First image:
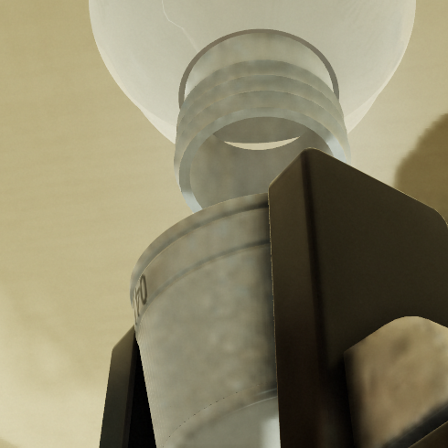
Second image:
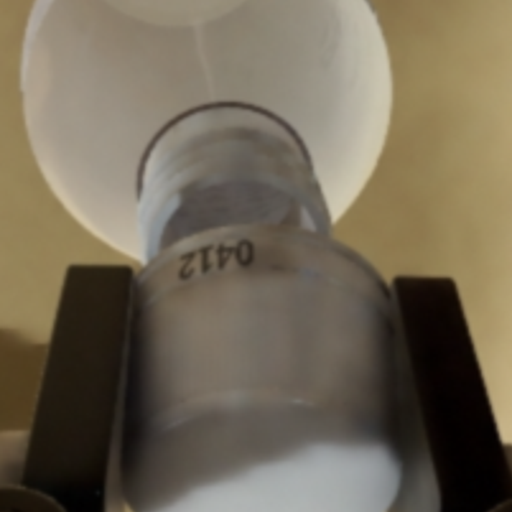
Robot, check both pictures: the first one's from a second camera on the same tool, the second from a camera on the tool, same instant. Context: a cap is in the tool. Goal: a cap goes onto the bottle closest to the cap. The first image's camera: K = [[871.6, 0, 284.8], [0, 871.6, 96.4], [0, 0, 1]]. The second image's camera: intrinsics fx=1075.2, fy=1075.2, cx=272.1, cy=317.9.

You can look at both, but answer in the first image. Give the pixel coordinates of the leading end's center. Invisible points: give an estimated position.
(257, 271)
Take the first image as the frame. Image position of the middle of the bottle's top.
(263, 177)
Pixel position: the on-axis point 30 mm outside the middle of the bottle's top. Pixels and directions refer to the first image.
(272, 334)
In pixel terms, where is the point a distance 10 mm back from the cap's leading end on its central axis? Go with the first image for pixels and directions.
(273, 341)
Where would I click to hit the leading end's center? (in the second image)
(258, 324)
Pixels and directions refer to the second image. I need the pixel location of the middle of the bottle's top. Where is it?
(239, 253)
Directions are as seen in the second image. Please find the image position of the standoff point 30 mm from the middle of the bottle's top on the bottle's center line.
(264, 384)
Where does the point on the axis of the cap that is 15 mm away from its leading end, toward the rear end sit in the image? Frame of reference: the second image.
(259, 425)
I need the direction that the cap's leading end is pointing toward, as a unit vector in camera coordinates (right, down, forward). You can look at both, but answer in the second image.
[-0.02, -0.73, 0.69]
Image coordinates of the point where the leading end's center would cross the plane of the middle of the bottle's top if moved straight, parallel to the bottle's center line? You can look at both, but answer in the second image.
(241, 240)
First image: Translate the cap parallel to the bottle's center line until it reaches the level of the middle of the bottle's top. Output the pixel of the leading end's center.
(253, 170)
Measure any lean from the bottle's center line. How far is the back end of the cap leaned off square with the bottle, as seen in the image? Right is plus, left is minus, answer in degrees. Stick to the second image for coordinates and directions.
-8°
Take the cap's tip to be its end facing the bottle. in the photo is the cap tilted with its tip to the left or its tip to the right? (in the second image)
right
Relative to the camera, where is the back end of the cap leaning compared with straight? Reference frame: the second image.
Away from the camera
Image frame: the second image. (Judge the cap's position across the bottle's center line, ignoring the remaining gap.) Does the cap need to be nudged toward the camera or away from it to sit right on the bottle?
Away from it
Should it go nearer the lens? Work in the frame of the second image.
No
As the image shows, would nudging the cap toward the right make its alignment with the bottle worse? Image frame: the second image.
Yes
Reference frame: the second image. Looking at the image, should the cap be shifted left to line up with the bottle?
Yes
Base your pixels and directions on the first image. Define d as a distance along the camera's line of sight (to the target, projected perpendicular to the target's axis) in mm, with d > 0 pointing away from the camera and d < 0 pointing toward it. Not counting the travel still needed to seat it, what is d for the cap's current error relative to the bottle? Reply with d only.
-1.4
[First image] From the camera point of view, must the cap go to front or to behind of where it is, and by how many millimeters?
To behind, 1.4 mm
